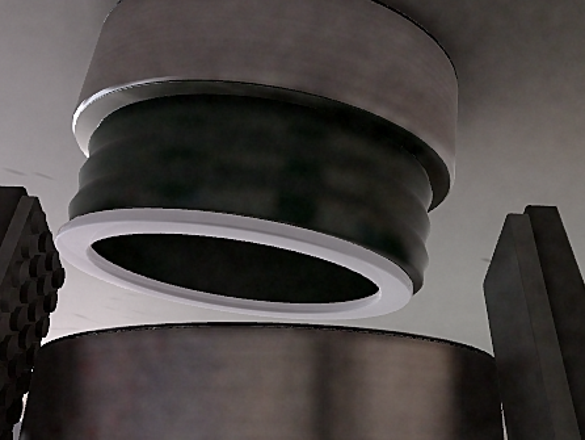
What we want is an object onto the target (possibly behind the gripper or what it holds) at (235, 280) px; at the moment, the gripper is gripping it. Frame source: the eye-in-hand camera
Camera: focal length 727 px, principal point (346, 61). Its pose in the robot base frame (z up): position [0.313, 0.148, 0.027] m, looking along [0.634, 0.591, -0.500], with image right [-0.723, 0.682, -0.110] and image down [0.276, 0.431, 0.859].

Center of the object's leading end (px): (272, 363)
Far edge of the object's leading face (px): (263, 388)
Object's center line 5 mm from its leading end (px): (270, 399)
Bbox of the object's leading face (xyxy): [38, 320, 496, 388]
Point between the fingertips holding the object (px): (282, 194)
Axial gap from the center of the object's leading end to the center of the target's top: 1.24 cm
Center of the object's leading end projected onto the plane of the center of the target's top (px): (284, 281)
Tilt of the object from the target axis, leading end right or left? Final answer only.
Left
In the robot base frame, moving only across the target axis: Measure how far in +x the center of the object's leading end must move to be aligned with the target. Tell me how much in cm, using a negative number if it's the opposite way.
0.81
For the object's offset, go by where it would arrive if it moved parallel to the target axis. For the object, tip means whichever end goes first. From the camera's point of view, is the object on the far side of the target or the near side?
The near side
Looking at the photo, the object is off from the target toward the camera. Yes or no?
Yes
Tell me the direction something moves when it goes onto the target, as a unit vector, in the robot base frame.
[0.00, 0.00, -1.00]
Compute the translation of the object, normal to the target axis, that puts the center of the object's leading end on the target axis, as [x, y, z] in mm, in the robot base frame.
[8.1, -3.8, 0.0]
